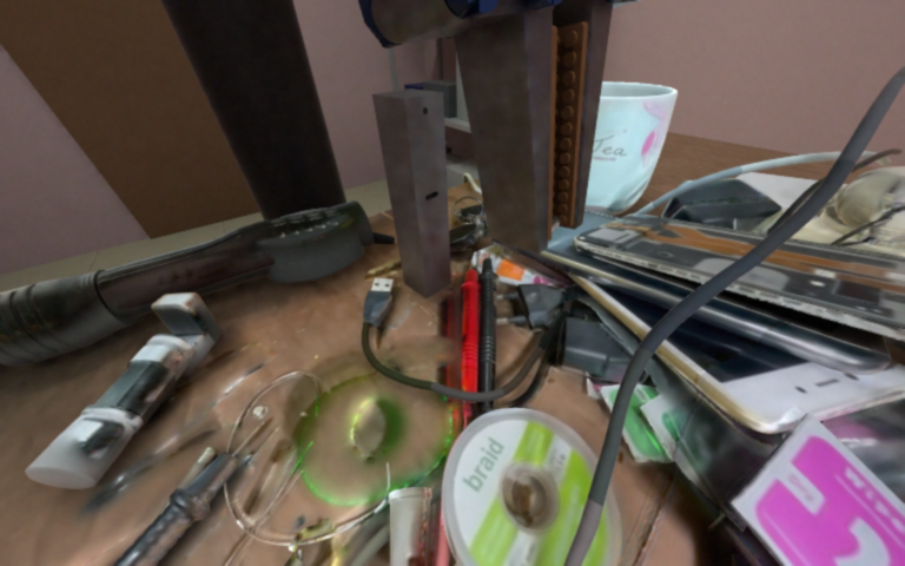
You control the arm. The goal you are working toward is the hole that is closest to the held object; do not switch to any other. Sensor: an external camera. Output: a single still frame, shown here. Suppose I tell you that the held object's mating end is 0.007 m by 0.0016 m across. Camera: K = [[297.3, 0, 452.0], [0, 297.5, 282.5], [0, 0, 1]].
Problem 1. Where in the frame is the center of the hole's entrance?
(431, 195)

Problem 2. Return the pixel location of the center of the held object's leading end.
(483, 214)

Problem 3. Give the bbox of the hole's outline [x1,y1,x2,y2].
[425, 191, 438, 200]

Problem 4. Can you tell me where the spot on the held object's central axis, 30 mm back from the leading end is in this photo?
(550, 222)

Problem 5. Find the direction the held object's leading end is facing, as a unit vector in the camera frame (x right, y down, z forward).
[-0.67, -0.25, 0.70]

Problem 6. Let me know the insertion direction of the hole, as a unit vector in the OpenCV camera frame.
[-0.70, -0.43, 0.56]

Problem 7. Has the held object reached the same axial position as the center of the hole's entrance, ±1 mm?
no

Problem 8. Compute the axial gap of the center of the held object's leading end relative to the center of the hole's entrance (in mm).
33.6 mm

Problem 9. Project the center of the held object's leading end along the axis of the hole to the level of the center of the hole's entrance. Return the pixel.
(428, 192)

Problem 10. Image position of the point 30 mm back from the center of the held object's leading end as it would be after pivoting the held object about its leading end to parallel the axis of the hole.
(549, 241)

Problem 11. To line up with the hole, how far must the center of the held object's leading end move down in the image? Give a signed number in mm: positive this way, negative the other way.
0.7

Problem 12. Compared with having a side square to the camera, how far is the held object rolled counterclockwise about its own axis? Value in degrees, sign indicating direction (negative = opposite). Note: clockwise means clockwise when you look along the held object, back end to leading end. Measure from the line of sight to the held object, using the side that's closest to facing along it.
33

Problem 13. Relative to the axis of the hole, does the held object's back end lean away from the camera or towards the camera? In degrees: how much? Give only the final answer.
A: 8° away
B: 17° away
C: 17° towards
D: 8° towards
D

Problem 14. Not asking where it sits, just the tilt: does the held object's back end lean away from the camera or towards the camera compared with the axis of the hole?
towards

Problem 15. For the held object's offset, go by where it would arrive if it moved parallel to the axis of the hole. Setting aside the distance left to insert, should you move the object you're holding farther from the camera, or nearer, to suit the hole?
Farther

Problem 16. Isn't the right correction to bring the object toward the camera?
No

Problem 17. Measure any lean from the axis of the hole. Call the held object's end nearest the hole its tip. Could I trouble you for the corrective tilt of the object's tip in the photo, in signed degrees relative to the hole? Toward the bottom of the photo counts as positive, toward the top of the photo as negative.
-11°

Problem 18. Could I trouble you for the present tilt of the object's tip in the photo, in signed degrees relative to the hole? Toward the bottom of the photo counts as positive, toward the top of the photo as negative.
+11°

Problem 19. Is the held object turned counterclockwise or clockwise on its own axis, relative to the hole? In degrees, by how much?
counterclockwise, 9°
